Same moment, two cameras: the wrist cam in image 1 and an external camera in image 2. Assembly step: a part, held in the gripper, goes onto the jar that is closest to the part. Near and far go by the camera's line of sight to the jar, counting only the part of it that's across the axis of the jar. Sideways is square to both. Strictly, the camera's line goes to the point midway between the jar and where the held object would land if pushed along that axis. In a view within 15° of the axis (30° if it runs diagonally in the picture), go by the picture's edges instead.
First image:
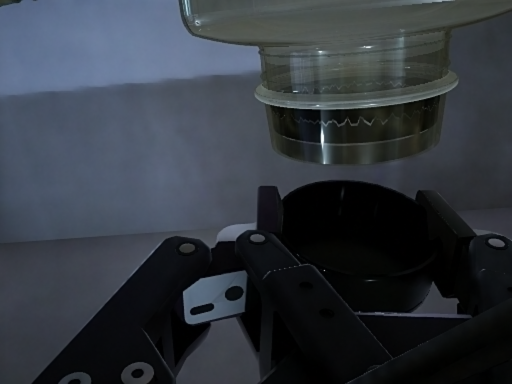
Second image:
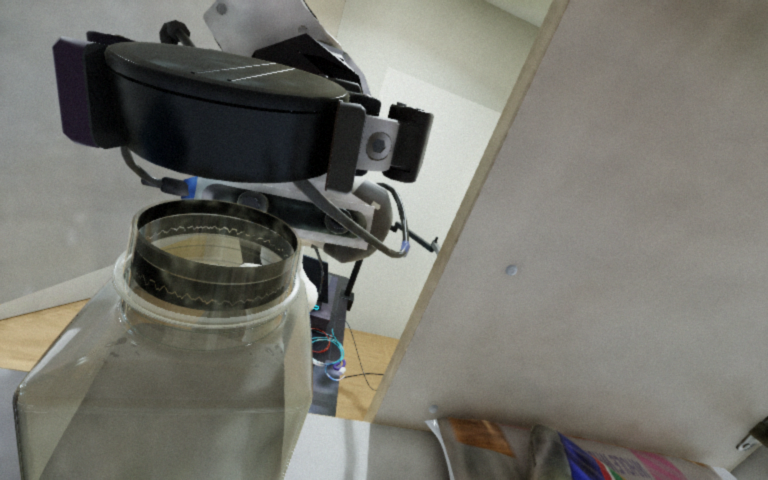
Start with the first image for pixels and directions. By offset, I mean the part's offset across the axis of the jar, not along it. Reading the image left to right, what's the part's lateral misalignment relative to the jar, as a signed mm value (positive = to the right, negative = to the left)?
+0.8 mm
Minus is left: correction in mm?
-0.8 mm
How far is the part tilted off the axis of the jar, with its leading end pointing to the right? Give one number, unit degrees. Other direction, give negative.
9
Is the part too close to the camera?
No.
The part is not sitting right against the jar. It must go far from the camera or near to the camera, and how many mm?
Near to the camera, by 2.7 mm.
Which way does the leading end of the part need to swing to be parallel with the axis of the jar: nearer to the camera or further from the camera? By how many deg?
8 degrees further
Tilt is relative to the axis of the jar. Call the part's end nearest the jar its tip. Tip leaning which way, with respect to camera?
Toward the camera.
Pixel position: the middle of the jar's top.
[352, 138]
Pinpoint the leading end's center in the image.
[356, 220]
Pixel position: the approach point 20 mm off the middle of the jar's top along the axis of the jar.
[353, 199]
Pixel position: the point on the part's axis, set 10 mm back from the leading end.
[352, 244]
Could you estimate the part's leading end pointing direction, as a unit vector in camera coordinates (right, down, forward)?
[0.02, -0.85, -0.53]
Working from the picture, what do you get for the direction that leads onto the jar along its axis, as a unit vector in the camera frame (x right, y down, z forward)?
[-0.10, -0.92, -0.38]
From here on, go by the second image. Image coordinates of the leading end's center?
[243, 143]
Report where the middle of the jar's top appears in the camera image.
[226, 228]
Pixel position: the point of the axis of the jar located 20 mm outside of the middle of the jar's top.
[236, 169]
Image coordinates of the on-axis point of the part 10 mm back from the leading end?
[243, 106]
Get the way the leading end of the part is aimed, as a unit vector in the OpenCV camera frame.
[-0.22, 0.83, 0.51]
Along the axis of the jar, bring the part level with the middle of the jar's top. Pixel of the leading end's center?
[227, 232]
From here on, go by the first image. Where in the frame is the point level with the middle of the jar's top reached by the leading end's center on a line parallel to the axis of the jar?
[355, 135]
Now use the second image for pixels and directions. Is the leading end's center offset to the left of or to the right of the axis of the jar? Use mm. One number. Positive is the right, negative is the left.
0.6
